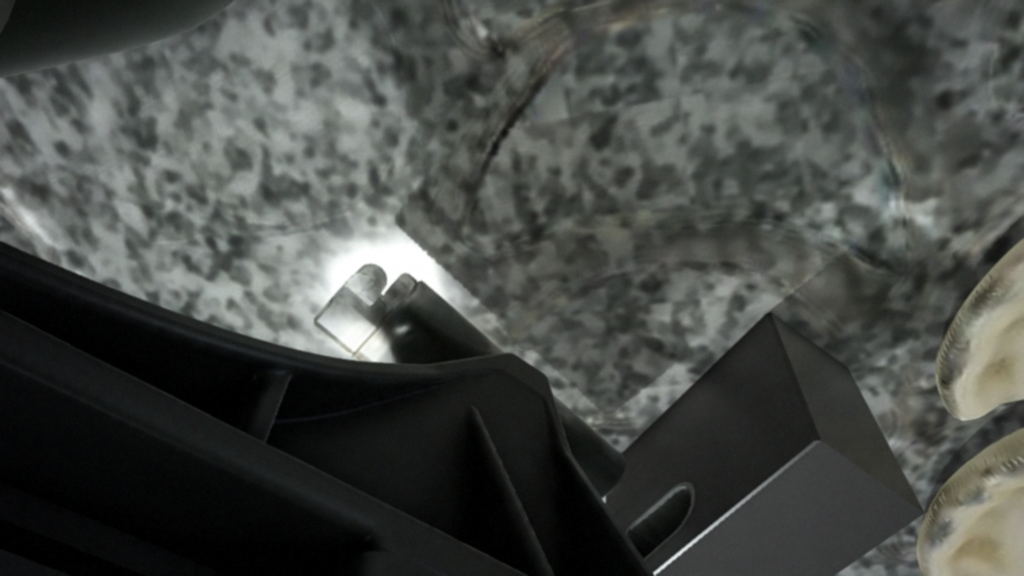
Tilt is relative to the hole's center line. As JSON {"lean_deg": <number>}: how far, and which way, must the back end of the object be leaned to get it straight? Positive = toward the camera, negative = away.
{"lean_deg": -5}

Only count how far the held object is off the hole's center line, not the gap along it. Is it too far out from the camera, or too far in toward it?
Too far out from the camera, 15 mm.

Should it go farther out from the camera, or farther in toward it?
Farther in toward the camera, 15 mm.

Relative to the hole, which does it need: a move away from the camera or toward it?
toward

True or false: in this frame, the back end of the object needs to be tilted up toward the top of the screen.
False

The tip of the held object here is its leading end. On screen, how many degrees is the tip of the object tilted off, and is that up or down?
6°, down
